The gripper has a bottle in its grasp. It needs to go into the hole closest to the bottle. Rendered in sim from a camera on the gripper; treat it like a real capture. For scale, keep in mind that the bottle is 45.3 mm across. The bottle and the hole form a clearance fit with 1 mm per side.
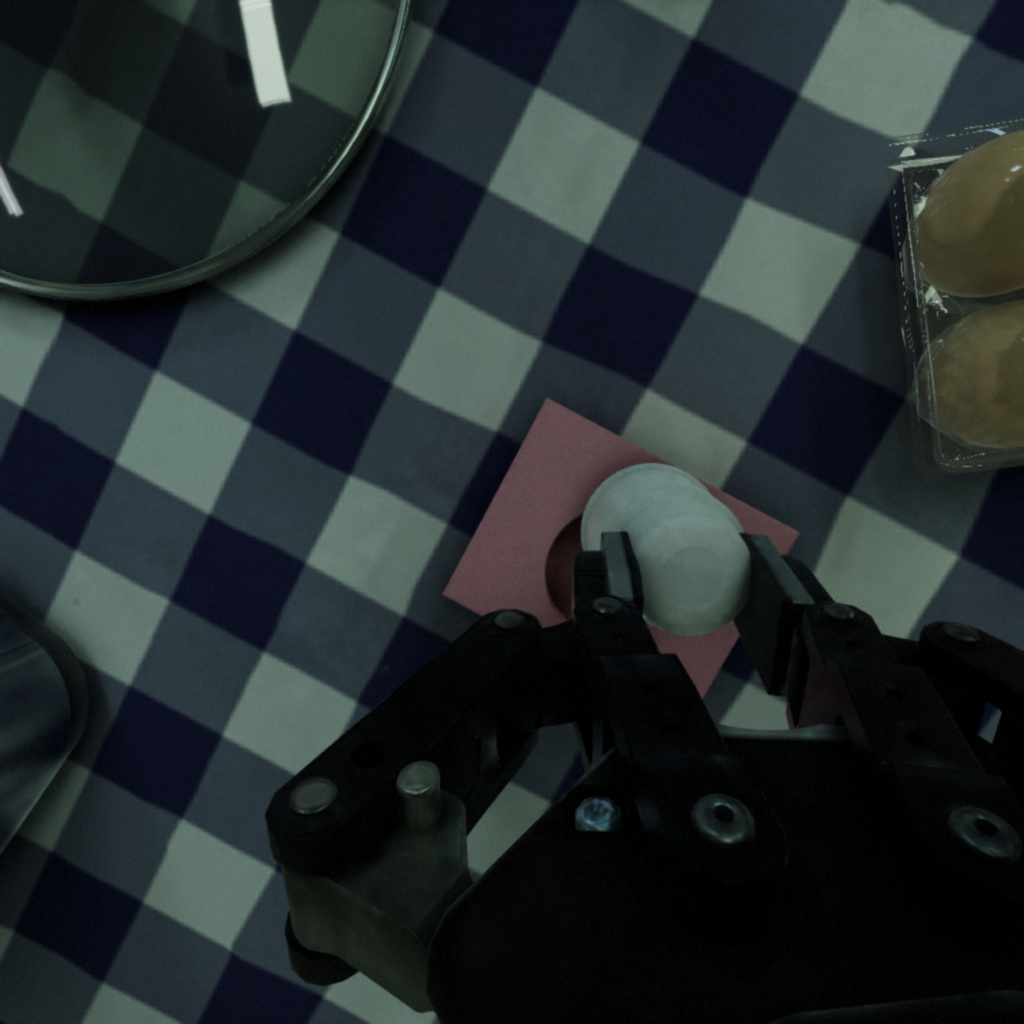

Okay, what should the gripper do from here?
Tilt the bottle's tail end 2.1° up in the image, pivoting on its leading end. Shift the bottle 0.0110 m left and 0.0153 m down in the image. Then slide it straight in.
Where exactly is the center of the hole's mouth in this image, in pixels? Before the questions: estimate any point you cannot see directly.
(614, 575)
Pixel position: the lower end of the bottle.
(649, 531)
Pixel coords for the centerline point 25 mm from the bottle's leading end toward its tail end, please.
(661, 544)
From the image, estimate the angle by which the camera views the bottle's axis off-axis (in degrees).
11.5
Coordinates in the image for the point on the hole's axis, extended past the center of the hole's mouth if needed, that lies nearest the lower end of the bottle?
(615, 577)
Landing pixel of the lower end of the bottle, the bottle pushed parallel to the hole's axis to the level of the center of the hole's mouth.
(648, 530)
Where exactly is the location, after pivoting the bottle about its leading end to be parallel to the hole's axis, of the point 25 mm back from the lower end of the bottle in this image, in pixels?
(661, 541)
